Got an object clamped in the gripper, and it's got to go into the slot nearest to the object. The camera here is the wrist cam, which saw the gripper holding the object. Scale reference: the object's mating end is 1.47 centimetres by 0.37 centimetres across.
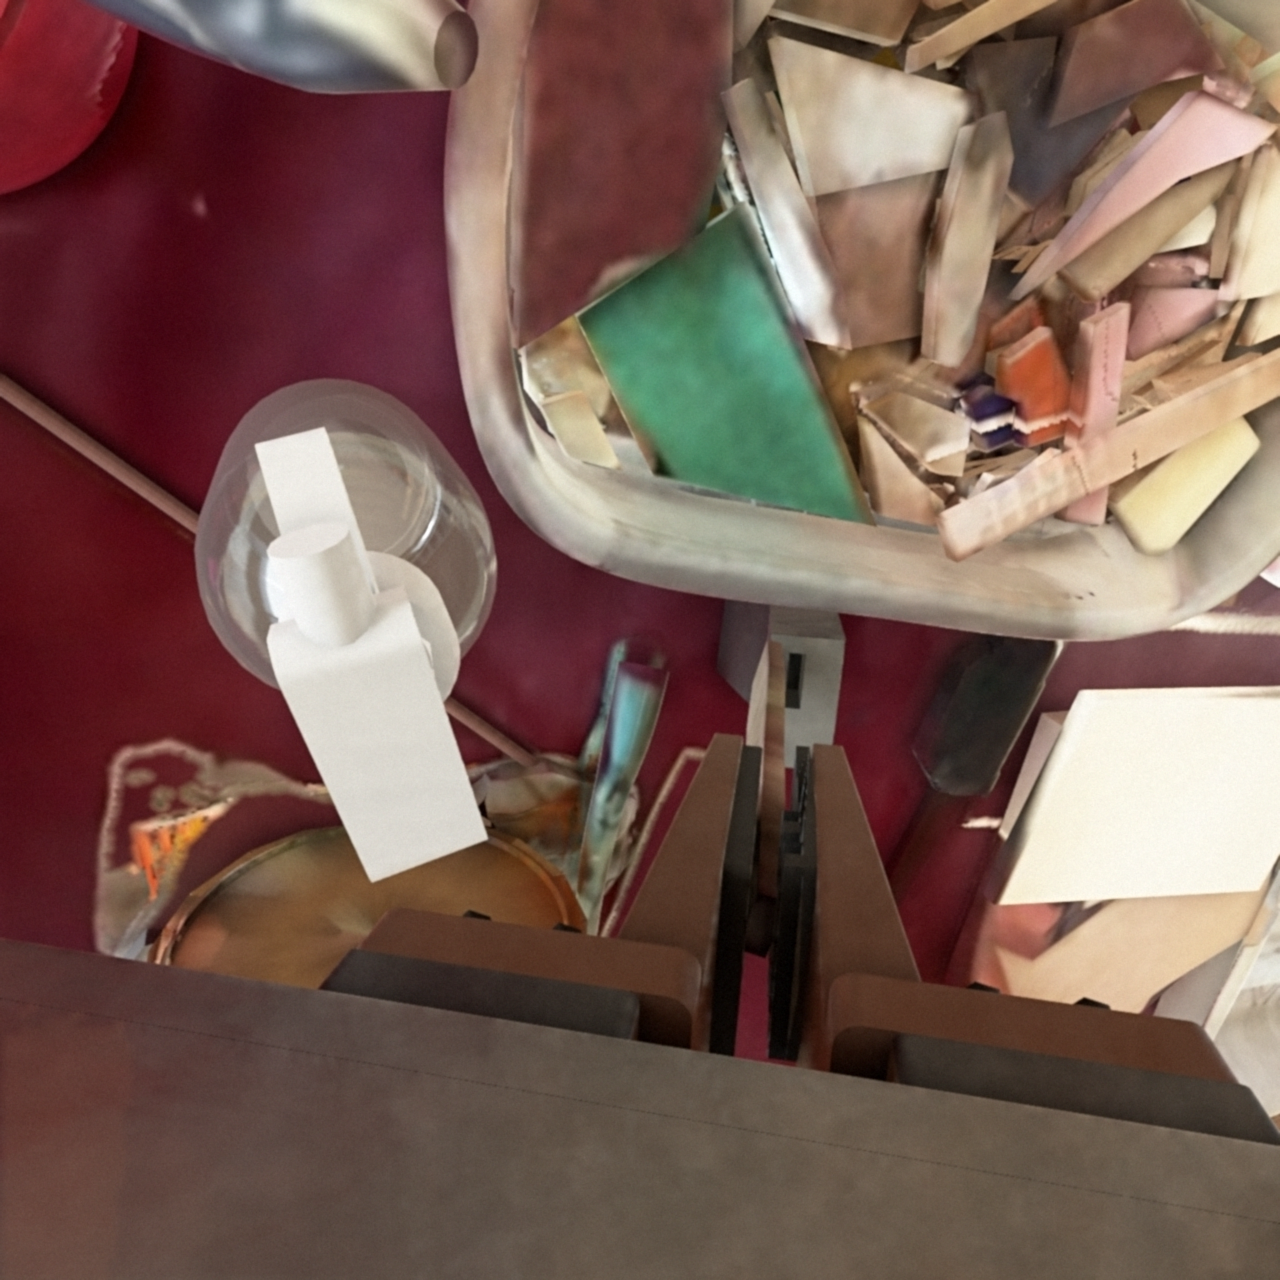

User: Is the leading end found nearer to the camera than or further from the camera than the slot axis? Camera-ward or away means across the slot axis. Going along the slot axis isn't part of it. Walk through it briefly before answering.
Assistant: Leading end at (767, 663), slot at (794, 681)
Gap along the axis ≈ 6.7 mm
Pushed straight in, it lands at (767, 655)
Its miss has a component of 26.0 px nearer to the camera
Scale that way ≈ 3.64 px/mm
Offset = 26.0 / 3.64 = 7.1 mm
Answer: nearer

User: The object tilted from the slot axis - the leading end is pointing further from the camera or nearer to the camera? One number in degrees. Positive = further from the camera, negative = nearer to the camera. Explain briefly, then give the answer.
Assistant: If it were straight, the object would be seen about 17° from end-on
It's seen about 17° from end-on
Its rear end leans 17 - 17 = 0°
Answer: 0

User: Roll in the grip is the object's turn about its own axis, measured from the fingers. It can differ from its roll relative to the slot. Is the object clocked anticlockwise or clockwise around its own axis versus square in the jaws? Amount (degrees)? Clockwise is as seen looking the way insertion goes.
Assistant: clockwise, 13°

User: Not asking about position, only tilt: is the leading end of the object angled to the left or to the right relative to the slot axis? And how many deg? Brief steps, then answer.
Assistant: Leading end at (767, 663)
50 mm back along its center line: (765, 734)
If it were straight, that would be at (765, 738)
The difference has a component of 0.4 px to the right
At about 5.08 px/mm, that's 0.4 / 5.08 = 0.1 mm
Its rear end leans asin(0.1 / 50) = 0° that way
Answer: 0°

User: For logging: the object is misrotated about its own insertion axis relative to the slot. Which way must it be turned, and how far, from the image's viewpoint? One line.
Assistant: counterclockwise 13 degrees

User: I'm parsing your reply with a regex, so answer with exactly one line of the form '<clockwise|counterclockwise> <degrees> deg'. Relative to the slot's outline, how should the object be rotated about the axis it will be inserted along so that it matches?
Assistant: counterclockwise 13 deg
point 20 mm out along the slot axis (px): (796, 707)
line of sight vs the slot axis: 18°
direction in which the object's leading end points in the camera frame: [0.15, -0.26, 0.95]
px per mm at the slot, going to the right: 3.9
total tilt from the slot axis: 1°
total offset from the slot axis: 10.0 mm
